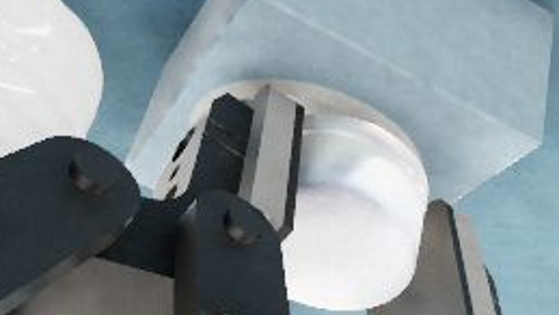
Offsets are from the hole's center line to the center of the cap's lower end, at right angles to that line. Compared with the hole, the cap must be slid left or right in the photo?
Left

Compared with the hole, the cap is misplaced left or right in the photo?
Right

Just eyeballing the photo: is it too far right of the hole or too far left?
It's too far right.

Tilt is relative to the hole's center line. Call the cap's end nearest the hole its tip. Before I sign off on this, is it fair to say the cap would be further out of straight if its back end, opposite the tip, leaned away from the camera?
No

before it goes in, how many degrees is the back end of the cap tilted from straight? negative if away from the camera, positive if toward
+11.4°

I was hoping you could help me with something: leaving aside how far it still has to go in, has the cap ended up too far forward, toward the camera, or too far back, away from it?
forward

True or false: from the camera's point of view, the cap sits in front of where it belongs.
True

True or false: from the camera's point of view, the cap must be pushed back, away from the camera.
True
